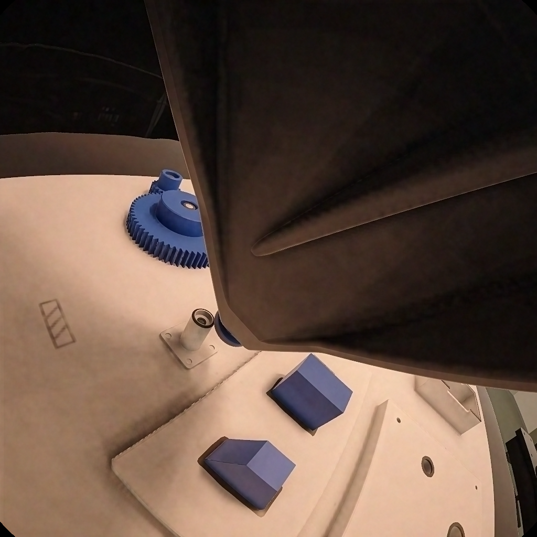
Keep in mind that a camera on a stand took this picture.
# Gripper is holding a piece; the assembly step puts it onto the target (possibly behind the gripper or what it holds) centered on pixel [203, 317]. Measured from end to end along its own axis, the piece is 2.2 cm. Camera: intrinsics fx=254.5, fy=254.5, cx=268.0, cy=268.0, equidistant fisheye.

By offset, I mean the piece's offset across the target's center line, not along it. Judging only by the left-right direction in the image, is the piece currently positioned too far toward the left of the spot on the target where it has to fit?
No

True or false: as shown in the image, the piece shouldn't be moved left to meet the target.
False

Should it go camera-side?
No.

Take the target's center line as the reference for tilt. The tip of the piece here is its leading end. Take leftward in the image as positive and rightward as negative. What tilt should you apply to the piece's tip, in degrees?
-10°

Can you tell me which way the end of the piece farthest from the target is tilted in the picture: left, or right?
Right

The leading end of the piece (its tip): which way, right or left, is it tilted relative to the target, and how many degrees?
Left, 10°

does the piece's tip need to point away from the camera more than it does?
no

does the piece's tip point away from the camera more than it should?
yes
